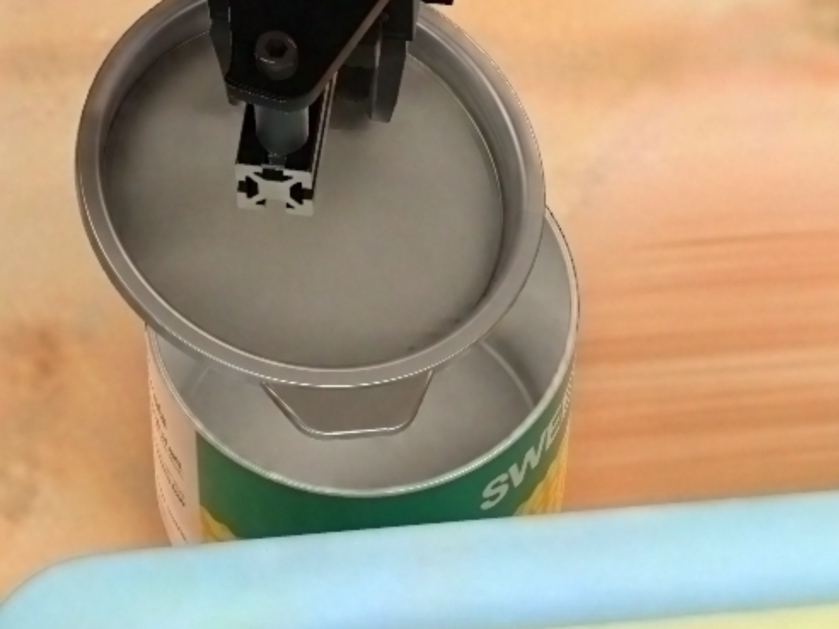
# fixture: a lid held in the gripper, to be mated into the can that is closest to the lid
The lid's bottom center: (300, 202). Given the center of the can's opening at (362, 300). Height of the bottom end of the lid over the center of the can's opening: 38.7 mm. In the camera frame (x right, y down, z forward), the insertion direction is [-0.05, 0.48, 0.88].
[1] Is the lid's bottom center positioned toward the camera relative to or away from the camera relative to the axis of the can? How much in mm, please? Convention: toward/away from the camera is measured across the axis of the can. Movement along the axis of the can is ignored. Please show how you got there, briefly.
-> Bottom at (300, 202), can at (362, 300)
Gap along the axis ≈ 38.7 mm
Pushed straight in, it lands at (302, 340)
Its miss has a component of 39.5 px toward the camera
Scale that way ≈ 6.41 px/mm
Offset = 39.5 / 6.41 = 6.2 mm
=> Toward, 6.2 mm
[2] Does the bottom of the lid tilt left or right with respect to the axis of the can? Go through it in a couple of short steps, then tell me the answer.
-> Bottom at (300, 202)
10 mm back along its center line: (315, 167)
If it were straight, that would be at (300, 165)
The difference has a component of 15.1 px right
At about 7.76 px/mm, that's 15.1 / 7.76 = 1.9 mm
Its tail end leans asin(1.9 / 10) = 11° that way, so its bottom points left
=> Left
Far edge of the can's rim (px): (361, 119)
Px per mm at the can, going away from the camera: 6.4
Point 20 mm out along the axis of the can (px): (362, 230)
